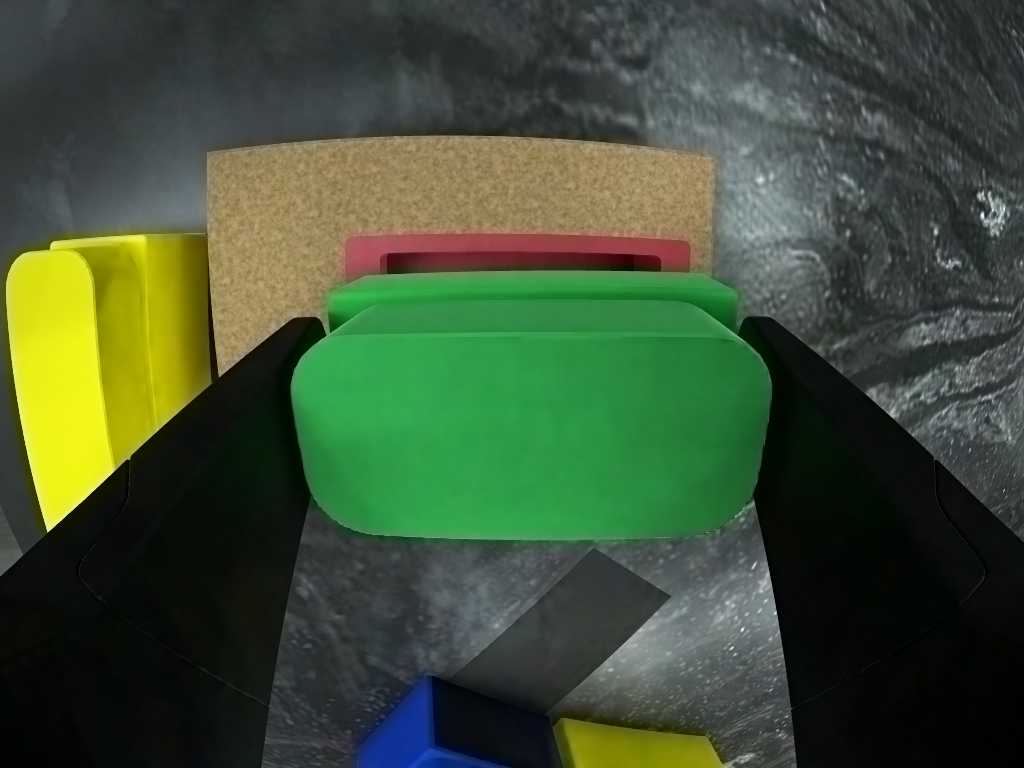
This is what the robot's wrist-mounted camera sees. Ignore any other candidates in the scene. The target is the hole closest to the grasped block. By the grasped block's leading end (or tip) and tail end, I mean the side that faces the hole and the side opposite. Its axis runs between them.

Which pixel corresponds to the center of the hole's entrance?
(525, 324)
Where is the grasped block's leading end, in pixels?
(533, 355)
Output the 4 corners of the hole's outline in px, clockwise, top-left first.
(379, 253), (661, 255), (653, 389), (385, 398)
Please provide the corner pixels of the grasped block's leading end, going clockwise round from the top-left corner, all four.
(360, 275), (705, 273), (691, 431), (376, 431)
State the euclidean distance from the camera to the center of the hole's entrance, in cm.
12.2 cm
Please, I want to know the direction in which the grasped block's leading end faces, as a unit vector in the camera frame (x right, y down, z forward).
[0.05, -0.34, 0.94]
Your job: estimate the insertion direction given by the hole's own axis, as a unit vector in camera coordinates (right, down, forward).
[-0.14, -0.27, 0.95]
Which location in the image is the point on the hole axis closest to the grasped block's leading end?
(547, 344)
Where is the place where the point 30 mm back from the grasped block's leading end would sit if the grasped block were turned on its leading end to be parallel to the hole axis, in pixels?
(574, 404)
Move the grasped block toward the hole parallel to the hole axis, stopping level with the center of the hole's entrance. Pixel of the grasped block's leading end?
(514, 333)
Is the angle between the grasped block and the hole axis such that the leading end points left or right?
right
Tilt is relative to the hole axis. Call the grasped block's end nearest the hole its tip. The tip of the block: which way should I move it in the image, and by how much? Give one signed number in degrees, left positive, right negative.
11°
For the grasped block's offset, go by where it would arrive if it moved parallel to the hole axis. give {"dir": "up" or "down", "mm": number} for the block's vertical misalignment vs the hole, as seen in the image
{"dir": "down", "mm": 2.0}
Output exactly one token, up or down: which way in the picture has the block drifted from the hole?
down
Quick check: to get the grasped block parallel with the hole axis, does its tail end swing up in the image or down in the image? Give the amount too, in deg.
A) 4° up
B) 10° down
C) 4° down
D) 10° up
A
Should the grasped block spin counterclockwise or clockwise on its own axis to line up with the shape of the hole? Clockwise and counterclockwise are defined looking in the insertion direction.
clockwise
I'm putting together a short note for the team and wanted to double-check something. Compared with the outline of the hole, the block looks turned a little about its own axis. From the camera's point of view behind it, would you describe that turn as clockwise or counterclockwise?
Counterclockwise
